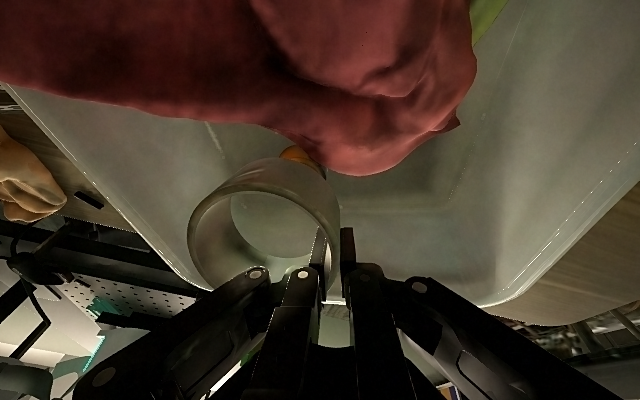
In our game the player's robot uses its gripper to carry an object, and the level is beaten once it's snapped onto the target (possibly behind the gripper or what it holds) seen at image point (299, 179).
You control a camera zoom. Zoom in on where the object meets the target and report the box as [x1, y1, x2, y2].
[180, 130, 360, 310]
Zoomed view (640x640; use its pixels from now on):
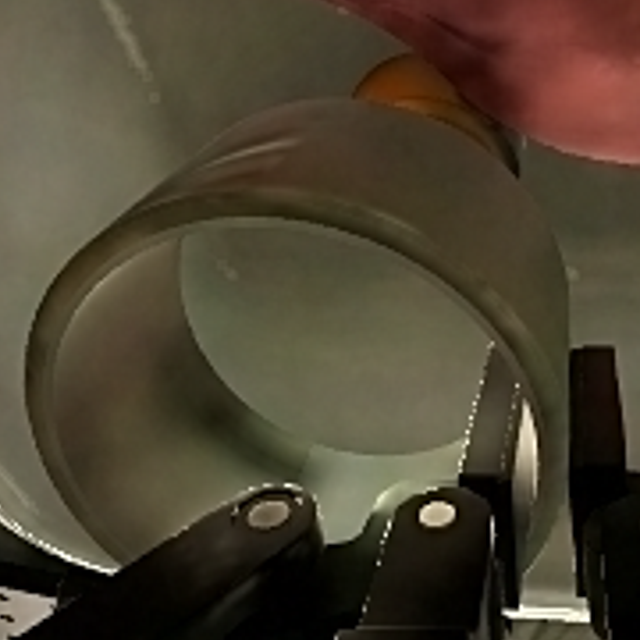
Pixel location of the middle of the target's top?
(423, 177)
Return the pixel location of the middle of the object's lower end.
(361, 306)
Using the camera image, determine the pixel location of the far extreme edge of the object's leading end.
(313, 461)
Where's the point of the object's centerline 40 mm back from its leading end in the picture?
(304, 432)
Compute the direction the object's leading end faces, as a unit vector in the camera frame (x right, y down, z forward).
[0.08, -0.44, 0.90]
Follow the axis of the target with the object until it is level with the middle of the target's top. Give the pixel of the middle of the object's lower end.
(403, 170)
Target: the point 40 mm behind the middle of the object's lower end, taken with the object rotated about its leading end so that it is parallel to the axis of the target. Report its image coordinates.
(308, 477)
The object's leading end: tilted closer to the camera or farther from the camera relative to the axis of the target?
farther
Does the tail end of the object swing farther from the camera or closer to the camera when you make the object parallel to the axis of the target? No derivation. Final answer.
farther
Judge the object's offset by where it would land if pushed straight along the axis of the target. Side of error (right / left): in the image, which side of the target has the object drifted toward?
Left
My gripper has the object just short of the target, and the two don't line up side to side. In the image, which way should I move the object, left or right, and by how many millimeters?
Right, 5.2 mm
